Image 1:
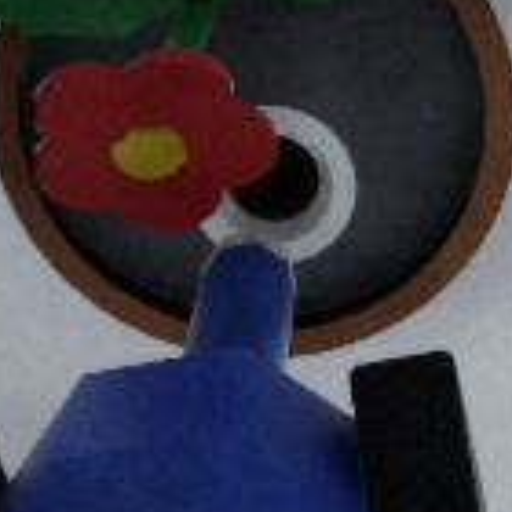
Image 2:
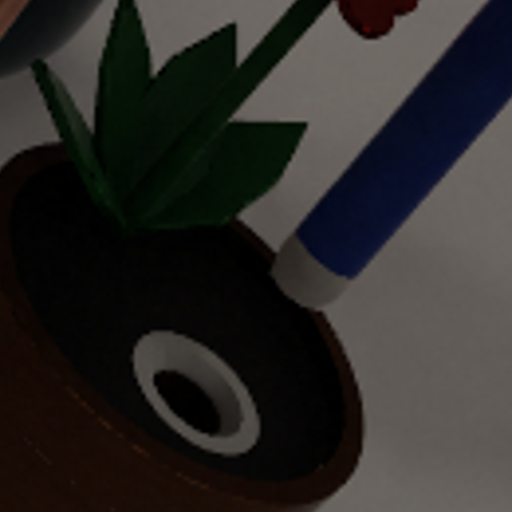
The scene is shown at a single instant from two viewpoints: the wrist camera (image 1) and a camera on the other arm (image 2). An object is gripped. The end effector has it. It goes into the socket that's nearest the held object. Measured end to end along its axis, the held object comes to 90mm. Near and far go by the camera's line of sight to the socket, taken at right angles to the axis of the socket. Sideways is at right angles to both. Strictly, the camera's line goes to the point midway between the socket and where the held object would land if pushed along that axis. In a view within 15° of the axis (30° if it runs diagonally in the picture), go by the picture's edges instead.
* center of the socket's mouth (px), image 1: [270, 185]
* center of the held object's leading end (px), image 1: [251, 265]
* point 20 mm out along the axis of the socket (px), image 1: [255, 254]
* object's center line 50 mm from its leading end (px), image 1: [218, 455]
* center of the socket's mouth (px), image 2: [196, 392]
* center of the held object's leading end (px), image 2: [295, 287]
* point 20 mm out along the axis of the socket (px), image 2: [282, 302]
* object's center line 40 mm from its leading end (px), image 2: [481, 69]
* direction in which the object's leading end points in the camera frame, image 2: [-0.57, 0.71, 0.41]
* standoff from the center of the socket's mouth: 23.0 mm
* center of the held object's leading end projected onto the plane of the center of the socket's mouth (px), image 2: [195, 391]
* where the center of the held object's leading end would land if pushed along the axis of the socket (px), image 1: [269, 185]
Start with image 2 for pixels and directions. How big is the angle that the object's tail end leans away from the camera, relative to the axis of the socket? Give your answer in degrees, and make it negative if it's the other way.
6
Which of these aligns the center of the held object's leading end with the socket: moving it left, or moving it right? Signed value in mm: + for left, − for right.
-0.2
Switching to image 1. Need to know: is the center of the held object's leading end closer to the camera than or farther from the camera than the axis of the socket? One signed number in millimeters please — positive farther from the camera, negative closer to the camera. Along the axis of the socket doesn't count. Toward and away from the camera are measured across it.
0.0
